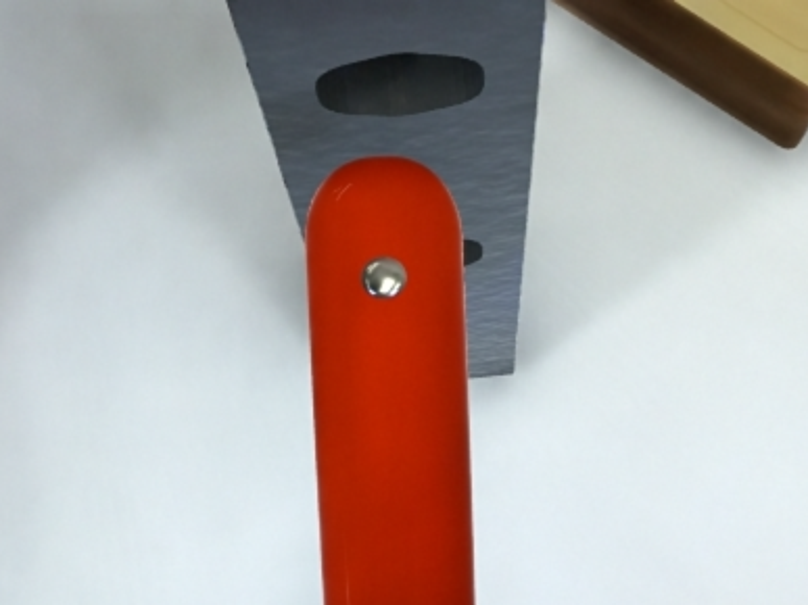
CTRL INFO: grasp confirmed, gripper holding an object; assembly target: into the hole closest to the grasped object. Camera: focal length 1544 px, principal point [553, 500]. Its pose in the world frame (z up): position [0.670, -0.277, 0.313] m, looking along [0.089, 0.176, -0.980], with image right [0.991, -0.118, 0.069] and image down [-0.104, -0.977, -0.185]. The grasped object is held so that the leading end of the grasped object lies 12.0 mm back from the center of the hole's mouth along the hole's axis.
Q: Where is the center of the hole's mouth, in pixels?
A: [400, 85]
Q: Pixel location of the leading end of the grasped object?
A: [381, 161]
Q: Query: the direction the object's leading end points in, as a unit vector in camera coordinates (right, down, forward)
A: [-0.07, -0.96, 0.28]
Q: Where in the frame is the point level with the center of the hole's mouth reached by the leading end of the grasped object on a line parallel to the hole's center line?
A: [371, 65]
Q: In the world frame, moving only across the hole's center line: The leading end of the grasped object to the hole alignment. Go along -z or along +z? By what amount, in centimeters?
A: 0.60 cm -z
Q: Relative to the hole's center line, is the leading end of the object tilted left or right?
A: Right
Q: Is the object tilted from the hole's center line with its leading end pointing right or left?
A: Right
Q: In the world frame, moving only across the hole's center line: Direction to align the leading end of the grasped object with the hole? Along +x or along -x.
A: +x
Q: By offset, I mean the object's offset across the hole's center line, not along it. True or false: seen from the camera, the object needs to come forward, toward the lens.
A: False
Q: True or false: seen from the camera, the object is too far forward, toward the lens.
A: True
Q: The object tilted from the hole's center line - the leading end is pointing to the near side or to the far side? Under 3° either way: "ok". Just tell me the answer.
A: Far side
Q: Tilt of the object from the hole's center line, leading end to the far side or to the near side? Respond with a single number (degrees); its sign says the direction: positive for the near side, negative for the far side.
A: -6
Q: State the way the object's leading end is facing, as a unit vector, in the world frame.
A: [0.06, 0.99, -0.10]
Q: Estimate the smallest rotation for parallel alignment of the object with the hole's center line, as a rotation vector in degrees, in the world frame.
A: [6, 0, 3]
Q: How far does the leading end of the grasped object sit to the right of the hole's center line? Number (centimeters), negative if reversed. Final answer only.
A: -0.32
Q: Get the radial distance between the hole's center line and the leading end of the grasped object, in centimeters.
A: 0.68
